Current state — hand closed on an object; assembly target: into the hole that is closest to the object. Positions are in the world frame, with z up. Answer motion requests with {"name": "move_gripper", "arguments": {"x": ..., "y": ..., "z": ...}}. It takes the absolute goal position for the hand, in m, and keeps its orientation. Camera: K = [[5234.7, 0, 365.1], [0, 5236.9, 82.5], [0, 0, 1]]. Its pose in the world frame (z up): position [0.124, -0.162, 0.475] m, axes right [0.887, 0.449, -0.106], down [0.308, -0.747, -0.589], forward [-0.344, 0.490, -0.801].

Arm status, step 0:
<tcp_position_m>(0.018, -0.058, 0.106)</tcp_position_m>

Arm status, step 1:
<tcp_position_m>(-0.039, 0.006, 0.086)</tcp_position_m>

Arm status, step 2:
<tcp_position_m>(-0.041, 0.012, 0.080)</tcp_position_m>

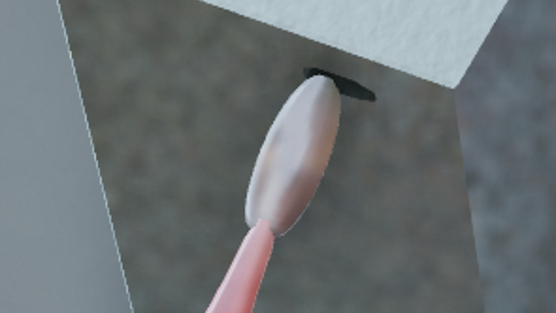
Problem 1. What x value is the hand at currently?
-0.041

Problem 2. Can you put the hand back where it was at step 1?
{"name": "move_gripper", "arguments": {"x": -0.039, "y": 0.006, "z": 0.086}}

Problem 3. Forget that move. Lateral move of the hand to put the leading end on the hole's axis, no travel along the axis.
{"name": "move_gripper", "arguments": {"x": -0.040, "y": 0.012, "z": 0.078}}
